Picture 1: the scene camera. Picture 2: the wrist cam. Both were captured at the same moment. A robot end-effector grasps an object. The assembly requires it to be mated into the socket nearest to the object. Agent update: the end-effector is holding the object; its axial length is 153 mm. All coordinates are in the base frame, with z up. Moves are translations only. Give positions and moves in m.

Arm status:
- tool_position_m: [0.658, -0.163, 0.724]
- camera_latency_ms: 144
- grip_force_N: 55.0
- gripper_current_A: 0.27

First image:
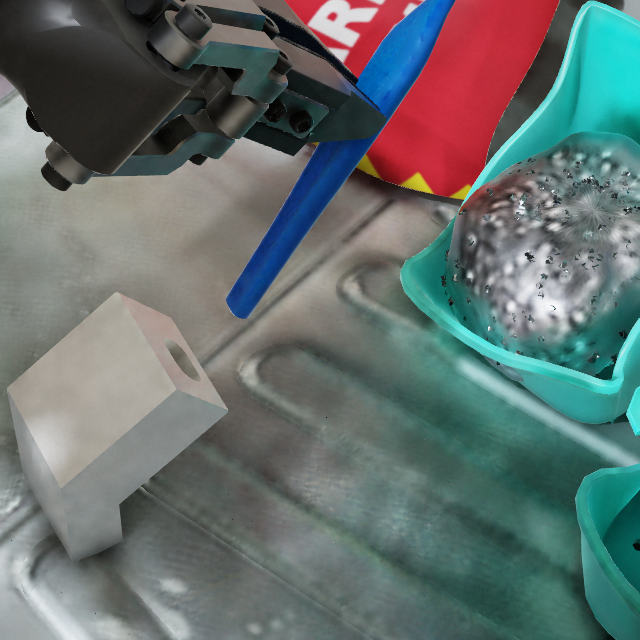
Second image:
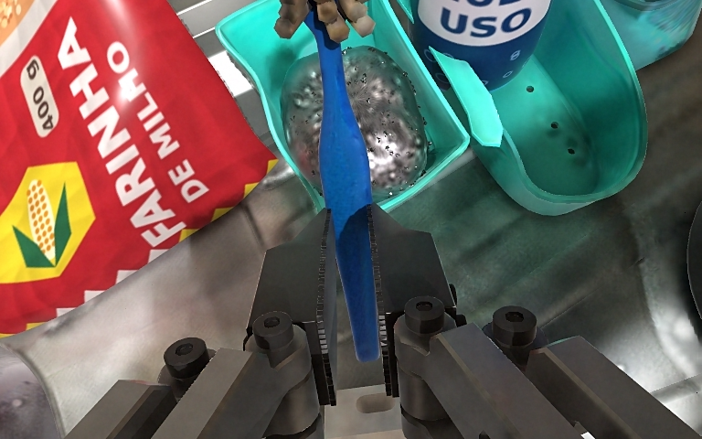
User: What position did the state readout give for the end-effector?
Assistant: [0.658, -0.163, 0.724]
